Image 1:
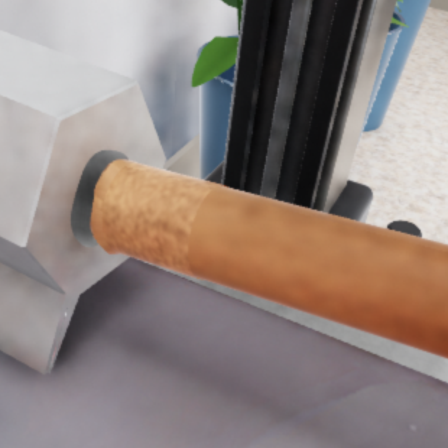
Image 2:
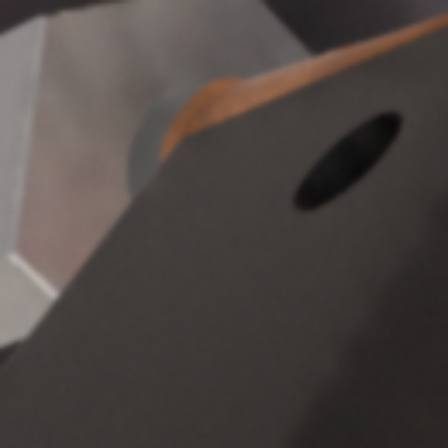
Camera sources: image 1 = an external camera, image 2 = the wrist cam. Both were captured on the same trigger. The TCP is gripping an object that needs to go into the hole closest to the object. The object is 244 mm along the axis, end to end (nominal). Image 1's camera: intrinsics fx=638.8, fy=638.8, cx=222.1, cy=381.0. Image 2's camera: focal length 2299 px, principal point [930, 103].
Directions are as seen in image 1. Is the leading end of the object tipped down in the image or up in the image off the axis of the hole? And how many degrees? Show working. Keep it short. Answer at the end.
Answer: Leading end at [116, 204]
50 mm back along its center line: [347, 272]
If it were straight, that would be at [339, 303]
The difference has a component of 31.2 px up in the image
At about 5.76 px/mm, that's 31.2 / 5.76 = 5.4 mm
Its rear end leans asin(5.4 / 50) = 6° that way, so its leading end points down in the image
So: down, 6°
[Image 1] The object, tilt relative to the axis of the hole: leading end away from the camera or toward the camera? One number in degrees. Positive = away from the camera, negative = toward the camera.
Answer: +4
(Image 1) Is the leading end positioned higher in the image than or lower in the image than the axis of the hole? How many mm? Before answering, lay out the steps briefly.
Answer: Leading end at [116, 204], hole at [103, 197]
Gap along the axis ≈ 3.4 mm
Pushed straight in, it lands at [102, 198]
Its miss has a component of 1.5 px down in the image
Scale that way ≈ 4.98 px/mm
Offset = 1.5 / 4.98 = 0.3 mm
So: lower, 0.3 mm
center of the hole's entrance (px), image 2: [217, 190]
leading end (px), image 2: [242, 183]
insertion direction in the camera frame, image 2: [-0.78, 0.26, 0.57]
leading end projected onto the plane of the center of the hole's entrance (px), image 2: [220, 192]
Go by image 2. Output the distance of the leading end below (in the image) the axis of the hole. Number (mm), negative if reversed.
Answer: +0.3
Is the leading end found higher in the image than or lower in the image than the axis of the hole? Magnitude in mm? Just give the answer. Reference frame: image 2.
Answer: lower, 0.3 mm
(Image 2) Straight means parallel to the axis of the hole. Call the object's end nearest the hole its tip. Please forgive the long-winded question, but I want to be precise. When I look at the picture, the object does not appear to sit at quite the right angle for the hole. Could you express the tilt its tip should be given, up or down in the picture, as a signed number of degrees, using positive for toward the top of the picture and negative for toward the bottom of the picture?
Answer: -3°
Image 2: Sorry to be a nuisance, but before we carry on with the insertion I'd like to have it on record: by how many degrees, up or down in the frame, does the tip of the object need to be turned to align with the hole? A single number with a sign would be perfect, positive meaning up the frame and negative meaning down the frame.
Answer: -3°
